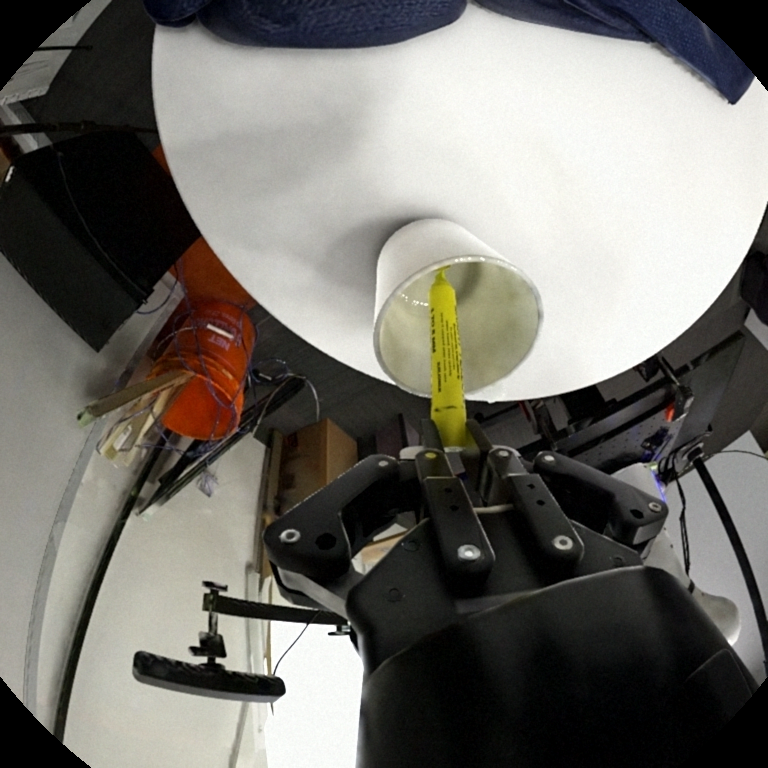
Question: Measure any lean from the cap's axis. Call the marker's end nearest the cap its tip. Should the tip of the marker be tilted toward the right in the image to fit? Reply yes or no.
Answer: no
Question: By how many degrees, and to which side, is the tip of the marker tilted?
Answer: 4° to the right
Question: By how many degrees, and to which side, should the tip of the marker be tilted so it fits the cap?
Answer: 4° to the left
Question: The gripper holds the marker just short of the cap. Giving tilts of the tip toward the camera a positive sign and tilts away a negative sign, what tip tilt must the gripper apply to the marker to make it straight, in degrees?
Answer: +14°
